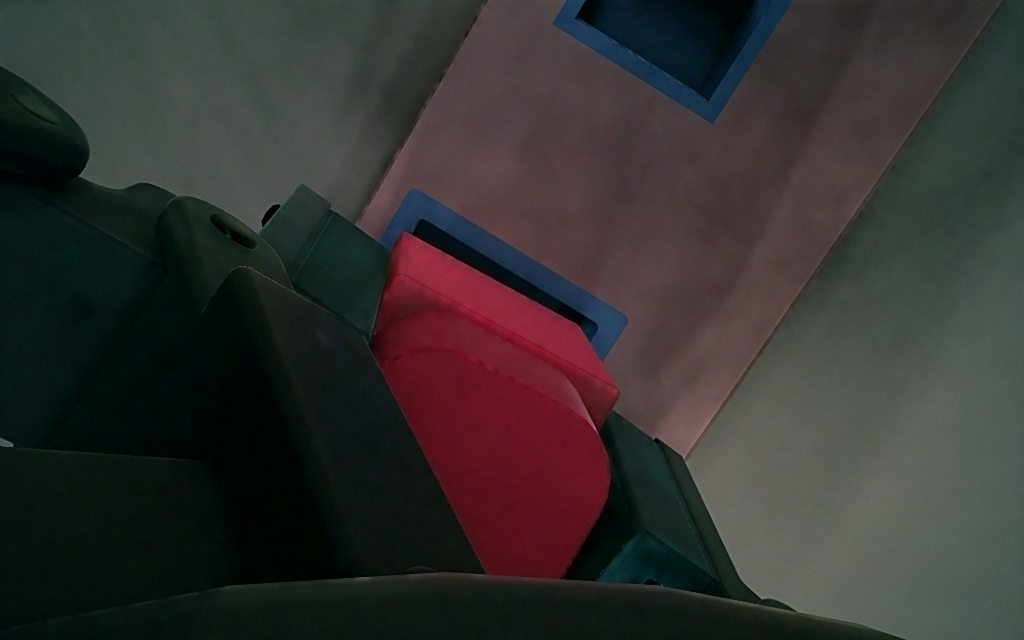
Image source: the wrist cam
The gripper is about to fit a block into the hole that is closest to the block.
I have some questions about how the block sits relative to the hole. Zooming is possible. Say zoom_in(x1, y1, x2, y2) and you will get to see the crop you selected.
zoom_in(170, 0, 750, 580)
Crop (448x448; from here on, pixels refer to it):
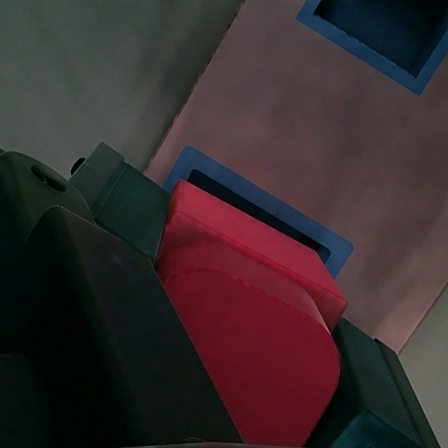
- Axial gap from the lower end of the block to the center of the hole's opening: 5.0 mm
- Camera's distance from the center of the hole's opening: 19.2 cm
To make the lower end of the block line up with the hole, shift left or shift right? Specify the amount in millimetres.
1.4 mm right
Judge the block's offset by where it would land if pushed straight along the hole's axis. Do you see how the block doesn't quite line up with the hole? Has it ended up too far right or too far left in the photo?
It's ended up too far left.
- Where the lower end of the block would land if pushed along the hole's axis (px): x=213, y=278
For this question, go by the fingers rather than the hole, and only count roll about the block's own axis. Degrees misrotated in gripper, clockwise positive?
-7.5°
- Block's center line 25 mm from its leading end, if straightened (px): x=194, y=329
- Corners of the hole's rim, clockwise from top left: x=192, y=167, x=332, y=251, x=247, y=381, x=112, y=303
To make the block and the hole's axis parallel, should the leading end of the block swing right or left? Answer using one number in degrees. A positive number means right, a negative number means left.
5.9
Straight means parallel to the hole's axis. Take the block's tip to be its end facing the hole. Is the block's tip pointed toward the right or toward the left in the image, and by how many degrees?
Toward the left, 5.9°
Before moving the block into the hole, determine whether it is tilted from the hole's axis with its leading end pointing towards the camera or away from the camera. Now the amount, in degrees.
5.8 degrees away
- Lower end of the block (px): x=210, y=285
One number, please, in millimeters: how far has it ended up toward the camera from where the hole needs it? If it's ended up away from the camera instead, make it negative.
-0.7 mm
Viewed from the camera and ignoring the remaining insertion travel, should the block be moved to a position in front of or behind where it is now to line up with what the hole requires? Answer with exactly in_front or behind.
in_front
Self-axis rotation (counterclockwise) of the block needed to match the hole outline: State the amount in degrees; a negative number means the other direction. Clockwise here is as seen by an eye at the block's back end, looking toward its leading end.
-1.8
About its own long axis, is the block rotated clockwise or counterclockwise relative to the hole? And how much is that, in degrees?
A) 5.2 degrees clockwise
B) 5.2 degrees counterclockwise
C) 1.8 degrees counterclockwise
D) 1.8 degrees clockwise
C
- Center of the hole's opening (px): x=221, y=277
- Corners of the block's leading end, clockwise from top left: x=179, y=177, x=319, y=252, x=240, y=389, x=101, y=318
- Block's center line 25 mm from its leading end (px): x=213, y=320
